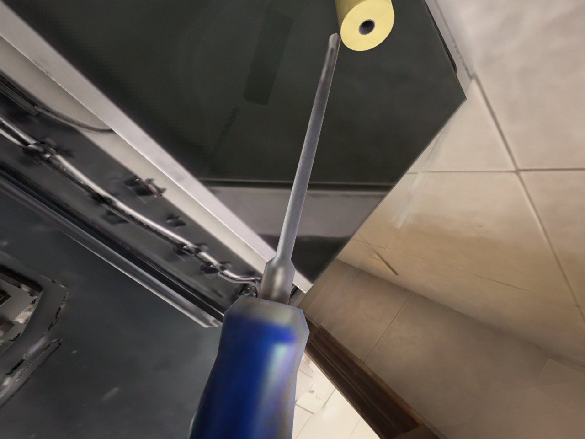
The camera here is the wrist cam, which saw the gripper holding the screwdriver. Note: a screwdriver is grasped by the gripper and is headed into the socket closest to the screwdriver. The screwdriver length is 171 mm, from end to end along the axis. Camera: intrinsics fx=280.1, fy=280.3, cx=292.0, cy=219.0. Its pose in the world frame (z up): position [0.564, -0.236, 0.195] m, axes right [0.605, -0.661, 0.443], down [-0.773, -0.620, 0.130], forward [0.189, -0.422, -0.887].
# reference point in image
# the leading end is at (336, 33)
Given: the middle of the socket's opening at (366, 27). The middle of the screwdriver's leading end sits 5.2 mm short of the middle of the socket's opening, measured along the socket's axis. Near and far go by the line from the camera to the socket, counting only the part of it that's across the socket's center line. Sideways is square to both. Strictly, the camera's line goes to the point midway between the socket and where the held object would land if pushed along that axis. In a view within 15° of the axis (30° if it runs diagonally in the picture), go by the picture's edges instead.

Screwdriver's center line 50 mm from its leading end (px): (307, 164)
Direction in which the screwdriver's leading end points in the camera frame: [0.20, -0.92, 0.34]
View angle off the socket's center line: 39 degrees
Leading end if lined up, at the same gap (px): (369, 38)
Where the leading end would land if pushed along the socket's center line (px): (334, 22)

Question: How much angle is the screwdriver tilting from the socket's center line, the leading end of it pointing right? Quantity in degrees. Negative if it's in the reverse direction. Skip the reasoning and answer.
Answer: 14

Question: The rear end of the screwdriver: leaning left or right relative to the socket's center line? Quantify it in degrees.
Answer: Left, 14 degrees

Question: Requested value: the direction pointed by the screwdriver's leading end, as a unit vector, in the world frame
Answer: [0.90, 0.29, -0.33]

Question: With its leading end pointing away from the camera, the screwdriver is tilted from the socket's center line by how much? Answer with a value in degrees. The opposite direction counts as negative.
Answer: 6

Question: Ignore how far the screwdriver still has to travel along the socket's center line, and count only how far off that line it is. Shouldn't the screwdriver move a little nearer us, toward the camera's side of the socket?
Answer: No

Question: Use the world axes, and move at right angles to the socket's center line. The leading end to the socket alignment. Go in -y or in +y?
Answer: -y

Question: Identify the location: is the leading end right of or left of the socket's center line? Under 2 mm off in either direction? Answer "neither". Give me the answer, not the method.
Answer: Left

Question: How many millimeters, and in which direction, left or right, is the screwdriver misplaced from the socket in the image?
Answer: 9.8 mm, left

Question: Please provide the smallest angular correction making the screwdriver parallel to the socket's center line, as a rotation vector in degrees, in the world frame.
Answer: [2, 8, 12]

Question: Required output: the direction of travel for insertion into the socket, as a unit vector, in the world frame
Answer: [0.76, 0.48, -0.44]
